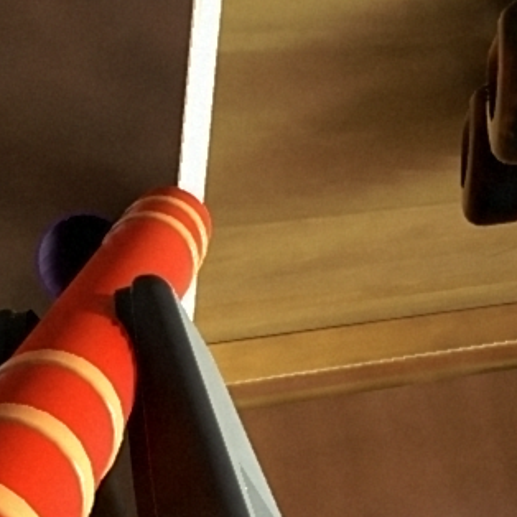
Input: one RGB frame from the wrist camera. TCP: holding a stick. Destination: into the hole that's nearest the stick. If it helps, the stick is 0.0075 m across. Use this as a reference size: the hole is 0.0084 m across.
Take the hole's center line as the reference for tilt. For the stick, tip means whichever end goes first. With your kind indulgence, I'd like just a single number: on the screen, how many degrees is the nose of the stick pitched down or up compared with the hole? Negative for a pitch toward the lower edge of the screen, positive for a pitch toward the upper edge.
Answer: +3°

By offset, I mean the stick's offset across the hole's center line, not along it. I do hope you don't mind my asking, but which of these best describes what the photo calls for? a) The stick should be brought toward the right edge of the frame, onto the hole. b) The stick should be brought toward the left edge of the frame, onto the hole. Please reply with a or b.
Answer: b

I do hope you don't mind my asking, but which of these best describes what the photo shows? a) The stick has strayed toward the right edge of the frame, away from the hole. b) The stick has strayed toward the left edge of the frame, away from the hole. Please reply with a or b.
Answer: a

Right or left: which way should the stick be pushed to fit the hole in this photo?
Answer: It should be pushed to the left.

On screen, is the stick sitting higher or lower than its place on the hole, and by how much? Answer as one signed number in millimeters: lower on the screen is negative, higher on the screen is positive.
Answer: +3.8 mm

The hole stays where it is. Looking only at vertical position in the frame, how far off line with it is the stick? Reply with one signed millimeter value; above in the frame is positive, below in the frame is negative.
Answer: +3.8 mm

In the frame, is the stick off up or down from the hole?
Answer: up
